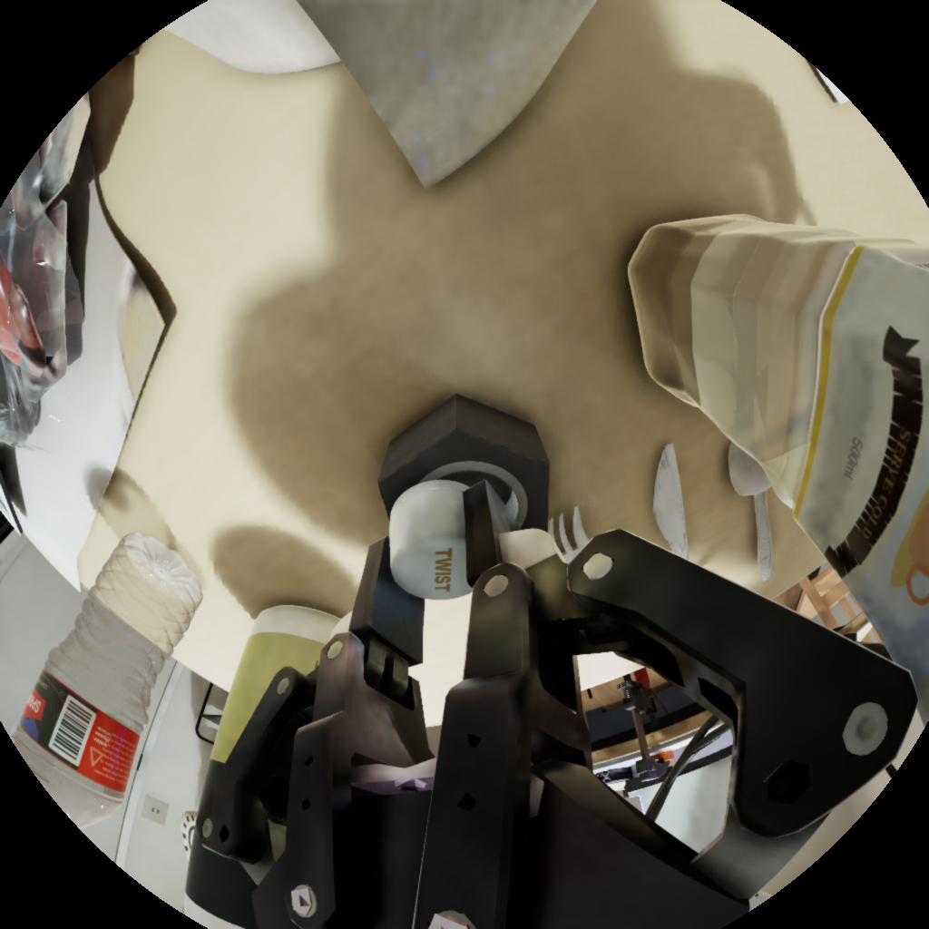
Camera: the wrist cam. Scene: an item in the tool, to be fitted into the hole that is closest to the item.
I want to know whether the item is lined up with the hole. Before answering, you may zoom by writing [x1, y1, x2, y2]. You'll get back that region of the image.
[300, 370, 590, 660]
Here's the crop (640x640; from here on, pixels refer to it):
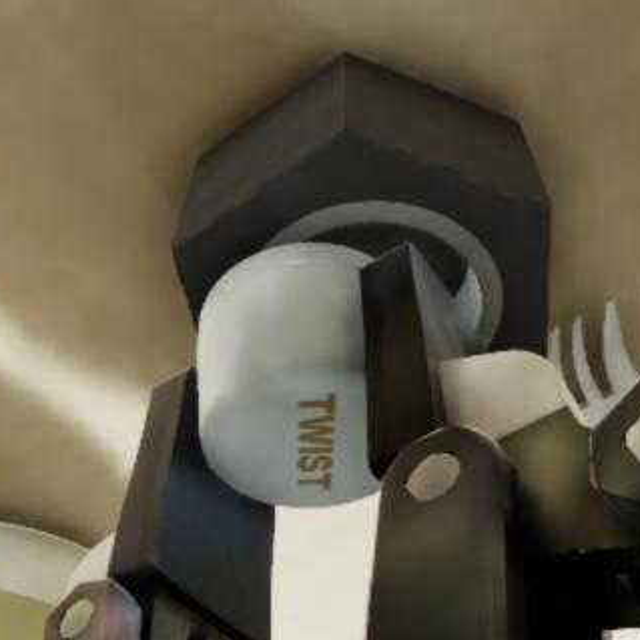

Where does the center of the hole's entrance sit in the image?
(371, 315)

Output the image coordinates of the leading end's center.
(306, 331)

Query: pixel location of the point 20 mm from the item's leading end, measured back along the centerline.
(314, 436)

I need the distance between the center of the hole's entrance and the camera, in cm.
11.8 cm

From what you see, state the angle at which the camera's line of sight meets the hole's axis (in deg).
41°

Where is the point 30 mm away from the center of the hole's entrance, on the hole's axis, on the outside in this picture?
(376, 479)

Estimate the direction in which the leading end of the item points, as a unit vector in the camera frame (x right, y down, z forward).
[-0.10, -0.56, 0.83]

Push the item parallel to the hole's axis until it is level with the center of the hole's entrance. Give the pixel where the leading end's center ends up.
(307, 322)

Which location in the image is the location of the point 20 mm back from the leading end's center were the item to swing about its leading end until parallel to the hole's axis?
(300, 435)

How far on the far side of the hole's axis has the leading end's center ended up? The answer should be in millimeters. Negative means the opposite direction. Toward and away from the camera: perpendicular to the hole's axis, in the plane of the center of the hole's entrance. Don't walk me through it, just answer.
1.4

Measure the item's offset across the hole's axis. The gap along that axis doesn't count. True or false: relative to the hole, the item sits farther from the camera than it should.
True

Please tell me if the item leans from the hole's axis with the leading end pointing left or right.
Left

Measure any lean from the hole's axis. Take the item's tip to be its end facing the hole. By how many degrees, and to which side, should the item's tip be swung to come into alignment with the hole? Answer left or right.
5 degrees, right
